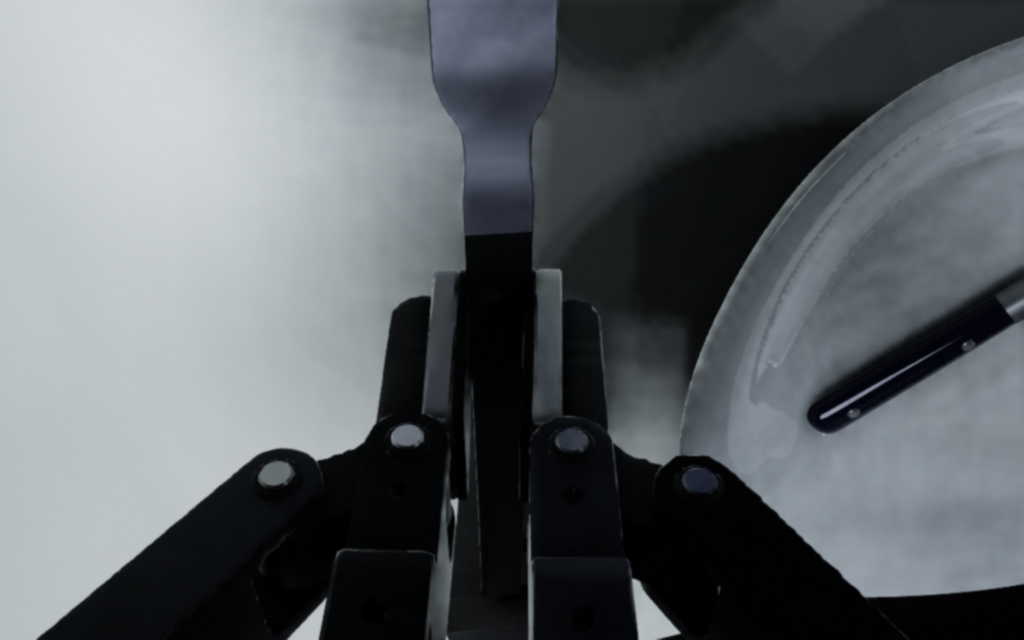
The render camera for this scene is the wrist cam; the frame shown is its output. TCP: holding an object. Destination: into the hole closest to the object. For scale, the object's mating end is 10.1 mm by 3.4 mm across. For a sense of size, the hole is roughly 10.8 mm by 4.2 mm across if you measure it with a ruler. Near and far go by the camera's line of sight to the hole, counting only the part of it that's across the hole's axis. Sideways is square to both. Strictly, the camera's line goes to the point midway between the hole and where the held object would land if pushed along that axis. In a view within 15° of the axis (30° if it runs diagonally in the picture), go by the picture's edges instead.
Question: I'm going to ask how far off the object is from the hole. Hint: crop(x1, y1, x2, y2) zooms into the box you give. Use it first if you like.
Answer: crop(420, 500, 560, 640)
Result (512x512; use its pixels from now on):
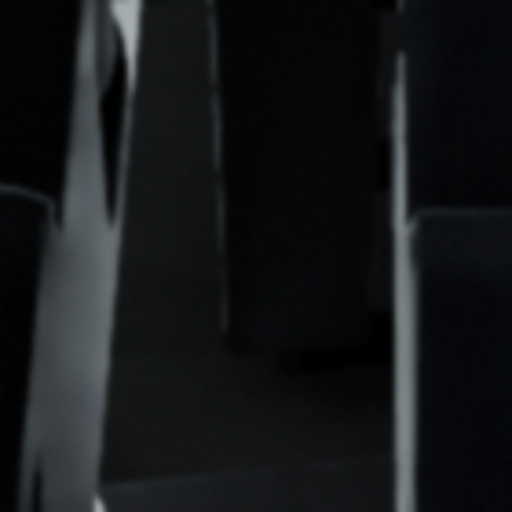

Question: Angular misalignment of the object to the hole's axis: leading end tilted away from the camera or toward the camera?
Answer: Away

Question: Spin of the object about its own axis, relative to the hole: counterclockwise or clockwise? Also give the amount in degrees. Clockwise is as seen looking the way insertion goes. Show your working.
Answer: Across its leading end, its midline runs from (226, 349) to (367, 337)
Matched to the hole, that would run from (226, 341) to (367, 345)
So it's rolled about 8° counterclockwise
=> Counterclockwise, 8°

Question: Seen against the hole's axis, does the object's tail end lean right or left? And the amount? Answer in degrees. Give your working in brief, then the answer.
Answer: Leading end at (297, 343)
30 mm back along its center line: (295, 84)
If it were straight, that would be at (173, 93)
The difference has a component of 113.4 px right
At about 15.86 px/mm, that's 113.4 / 15.86 = 7.2 mm
Its tail end leans asin(7.2 / 30) = 14° that way, so its leading end points left
=> Right, 14°
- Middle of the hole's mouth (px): (353, 340)
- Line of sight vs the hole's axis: 35°
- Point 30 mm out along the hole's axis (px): (235, 90)
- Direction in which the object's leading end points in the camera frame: [0.00, 0.75, 0.67]
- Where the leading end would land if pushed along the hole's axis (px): (303, 355)
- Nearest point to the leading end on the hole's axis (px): (348, 328)
